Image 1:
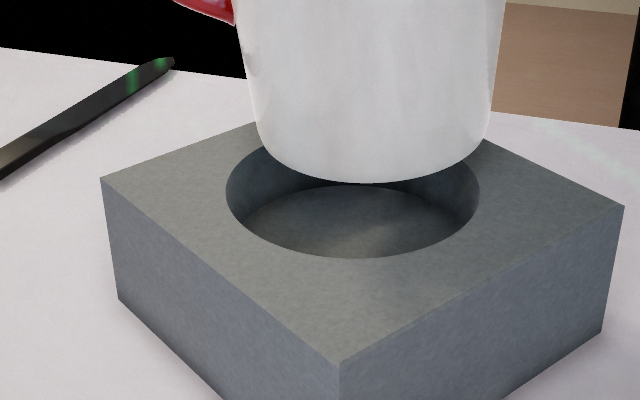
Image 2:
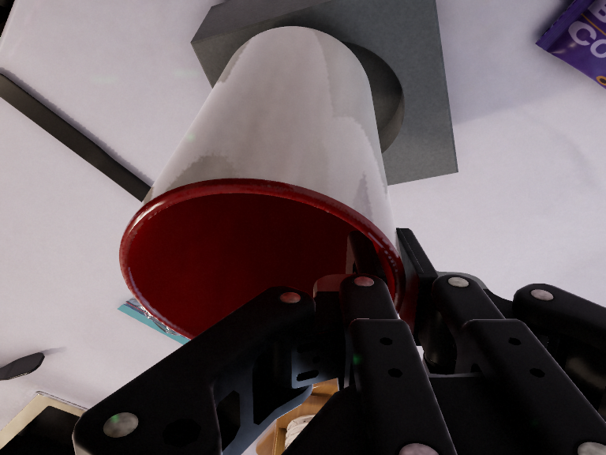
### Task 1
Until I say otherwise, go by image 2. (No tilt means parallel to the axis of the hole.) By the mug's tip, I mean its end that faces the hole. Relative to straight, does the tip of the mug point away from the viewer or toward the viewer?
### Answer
toward

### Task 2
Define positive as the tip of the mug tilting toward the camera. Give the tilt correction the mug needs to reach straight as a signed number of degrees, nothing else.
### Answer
-3

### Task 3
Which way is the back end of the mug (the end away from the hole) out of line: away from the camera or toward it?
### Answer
Away from the camera

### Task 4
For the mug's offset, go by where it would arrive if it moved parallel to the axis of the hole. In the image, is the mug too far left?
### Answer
Yes

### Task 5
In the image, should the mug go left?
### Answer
No

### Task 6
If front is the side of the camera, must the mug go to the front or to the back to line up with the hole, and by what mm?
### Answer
To the back, 11 mm.

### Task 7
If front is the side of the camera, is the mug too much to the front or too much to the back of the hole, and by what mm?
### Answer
Too much to the front, 11 mm.
